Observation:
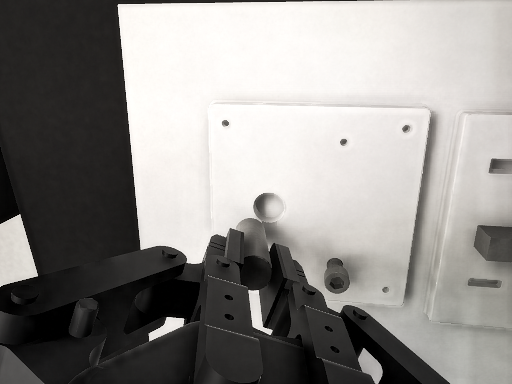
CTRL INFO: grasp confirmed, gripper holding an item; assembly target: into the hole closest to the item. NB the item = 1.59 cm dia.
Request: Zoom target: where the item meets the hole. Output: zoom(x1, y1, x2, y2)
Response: zoom(170, 160, 310, 300)
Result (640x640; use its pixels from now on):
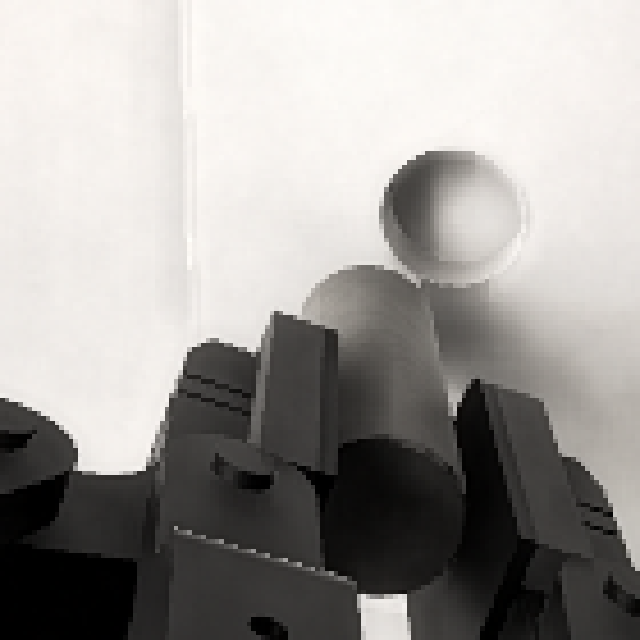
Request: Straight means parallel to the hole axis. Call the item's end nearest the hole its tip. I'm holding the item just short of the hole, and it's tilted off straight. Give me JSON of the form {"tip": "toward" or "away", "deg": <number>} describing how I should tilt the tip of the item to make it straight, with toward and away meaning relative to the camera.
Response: {"tip": "toward", "deg": 7}
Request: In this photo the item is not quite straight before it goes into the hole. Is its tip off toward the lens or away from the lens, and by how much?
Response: Away from the lens, 7°
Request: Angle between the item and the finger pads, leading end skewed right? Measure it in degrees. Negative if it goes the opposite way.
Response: 0
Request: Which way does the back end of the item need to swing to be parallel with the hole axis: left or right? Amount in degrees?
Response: left, 9°
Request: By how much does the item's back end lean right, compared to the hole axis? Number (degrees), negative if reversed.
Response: +9
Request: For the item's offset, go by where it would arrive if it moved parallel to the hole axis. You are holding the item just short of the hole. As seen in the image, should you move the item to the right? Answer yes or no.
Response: Yes
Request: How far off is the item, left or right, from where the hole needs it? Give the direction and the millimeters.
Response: 5.3 mm left
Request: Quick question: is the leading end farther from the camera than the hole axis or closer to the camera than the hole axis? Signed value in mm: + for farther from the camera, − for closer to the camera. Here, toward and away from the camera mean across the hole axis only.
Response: +13.0
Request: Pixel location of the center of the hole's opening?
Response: (452,218)
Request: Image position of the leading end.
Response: (365,328)
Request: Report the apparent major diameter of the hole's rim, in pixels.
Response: 144 px
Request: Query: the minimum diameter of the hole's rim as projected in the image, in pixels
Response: 133 px
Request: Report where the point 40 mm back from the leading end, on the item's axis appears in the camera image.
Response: (377,476)
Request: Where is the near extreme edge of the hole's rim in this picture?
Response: (475,153)
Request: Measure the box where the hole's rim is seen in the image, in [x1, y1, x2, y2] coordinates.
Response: [381, 149, 524, 284]
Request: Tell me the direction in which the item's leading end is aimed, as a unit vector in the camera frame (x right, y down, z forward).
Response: [-0.04, -0.25, 0.97]
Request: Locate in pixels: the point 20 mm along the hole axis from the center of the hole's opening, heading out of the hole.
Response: (432,281)
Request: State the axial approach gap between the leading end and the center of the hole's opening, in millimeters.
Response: 9.6 mm
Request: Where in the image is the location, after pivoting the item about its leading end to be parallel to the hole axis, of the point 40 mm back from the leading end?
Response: (300,496)
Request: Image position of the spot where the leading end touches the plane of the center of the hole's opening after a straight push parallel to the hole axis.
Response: (377,296)
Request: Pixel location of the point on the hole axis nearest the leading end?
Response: (443,247)
